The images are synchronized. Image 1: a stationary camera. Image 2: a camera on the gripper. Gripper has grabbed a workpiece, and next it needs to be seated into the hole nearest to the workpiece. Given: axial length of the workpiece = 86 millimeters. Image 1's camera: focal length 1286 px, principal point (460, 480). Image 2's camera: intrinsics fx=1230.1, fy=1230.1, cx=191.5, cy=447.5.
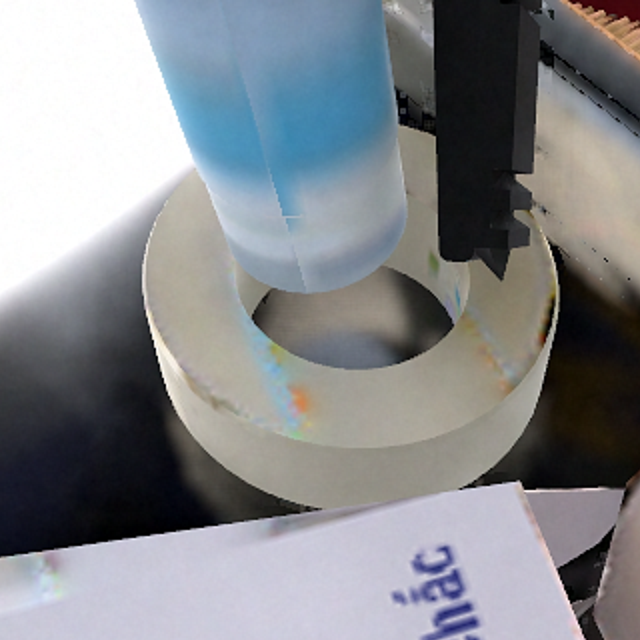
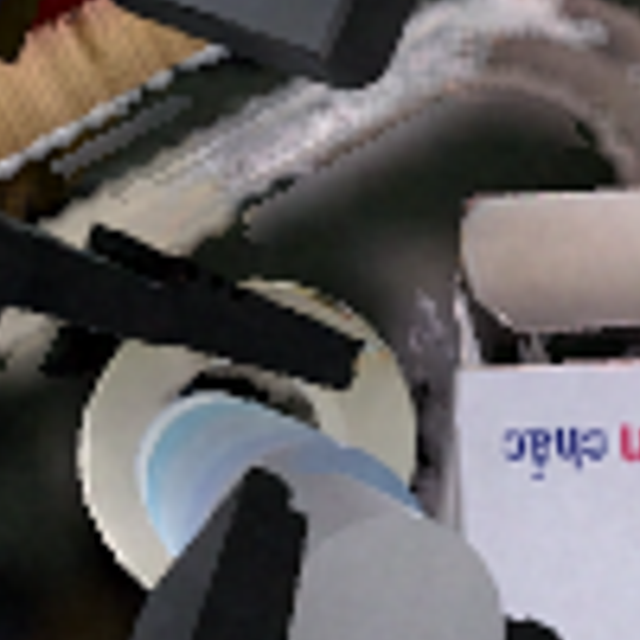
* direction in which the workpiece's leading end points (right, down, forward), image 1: [0.05, 0.41, 0.91]
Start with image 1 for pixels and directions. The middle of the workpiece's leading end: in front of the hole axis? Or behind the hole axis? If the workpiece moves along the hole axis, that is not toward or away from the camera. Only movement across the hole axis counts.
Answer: behind
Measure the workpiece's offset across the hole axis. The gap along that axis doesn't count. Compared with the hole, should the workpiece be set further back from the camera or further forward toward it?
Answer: Further forward
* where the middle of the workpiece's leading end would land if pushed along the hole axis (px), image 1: (317, 231)
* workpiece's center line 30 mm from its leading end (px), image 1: (268, 29)
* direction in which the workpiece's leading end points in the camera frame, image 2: [-0.14, -0.12, 0.98]
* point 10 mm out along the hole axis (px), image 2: (264, 447)
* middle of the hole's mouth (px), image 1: (353, 271)
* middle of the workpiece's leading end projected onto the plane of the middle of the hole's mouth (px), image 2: (208, 468)
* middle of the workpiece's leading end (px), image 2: (210, 469)
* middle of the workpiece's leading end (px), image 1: (316, 216)
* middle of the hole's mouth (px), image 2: (252, 448)
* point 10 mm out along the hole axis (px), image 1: (352, 216)
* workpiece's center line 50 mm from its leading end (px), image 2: (286, 536)
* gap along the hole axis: 2.9 mm
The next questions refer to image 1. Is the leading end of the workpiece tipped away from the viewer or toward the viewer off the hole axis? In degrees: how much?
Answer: away, 2°
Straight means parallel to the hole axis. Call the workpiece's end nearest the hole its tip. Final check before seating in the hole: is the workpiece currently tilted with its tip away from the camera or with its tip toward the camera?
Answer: It is tilted with its tip 2° away from the camera.
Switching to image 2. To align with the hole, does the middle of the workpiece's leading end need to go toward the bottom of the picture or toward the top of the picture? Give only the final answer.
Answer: up
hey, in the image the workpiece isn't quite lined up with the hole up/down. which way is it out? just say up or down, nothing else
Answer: down
